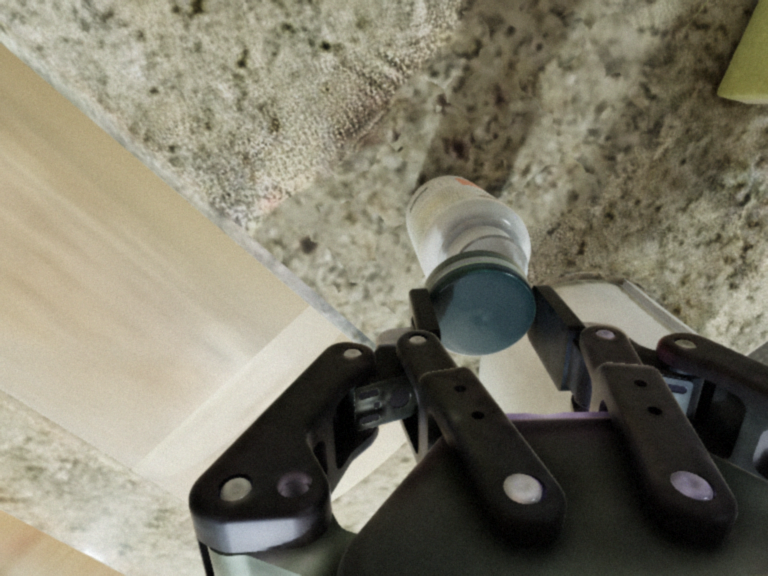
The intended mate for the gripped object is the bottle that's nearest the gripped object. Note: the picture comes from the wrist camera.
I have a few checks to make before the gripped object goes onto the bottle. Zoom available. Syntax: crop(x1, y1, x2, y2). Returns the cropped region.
crop(350, 140, 580, 370)
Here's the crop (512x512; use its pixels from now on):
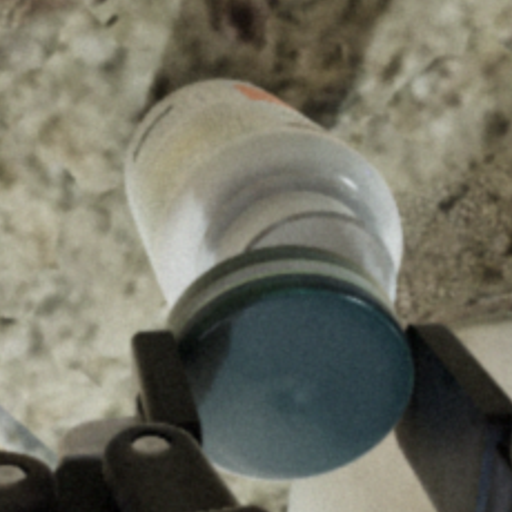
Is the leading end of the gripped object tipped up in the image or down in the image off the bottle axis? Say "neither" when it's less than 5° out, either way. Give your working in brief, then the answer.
Leading end at (277, 345)
10 mm back along its center line: (286, 380)
If it were straight, that would be at (291, 369)
The difference has a component of 11.7 px down in the image
At about 5.61 px/mm, that's 11.7 / 5.61 = 2.1 mm
Its tail end leans asin(2.1 / 10) = 12° that way, so its leading end points up in the image
Answer: up
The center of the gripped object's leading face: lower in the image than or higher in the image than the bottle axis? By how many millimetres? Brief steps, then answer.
Leading end at (277, 345), bottle at (311, 293)
Gap along the axis ≈ 14.5 mm
Pushed straight on, it lands at (259, 315)
Its miss has a component of 21.1 px down in the image
Scale that way ≈ 5.09 px/mm
Offset = 21.1 / 5.09 = 4.1 mm
Answer: lower, 4.1 mm
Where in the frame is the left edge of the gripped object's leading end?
(160, 343)
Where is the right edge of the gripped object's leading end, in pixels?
(394, 348)
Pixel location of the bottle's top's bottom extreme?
(304, 372)
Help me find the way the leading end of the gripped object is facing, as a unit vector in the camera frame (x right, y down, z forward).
[0.02, -0.55, 0.83]
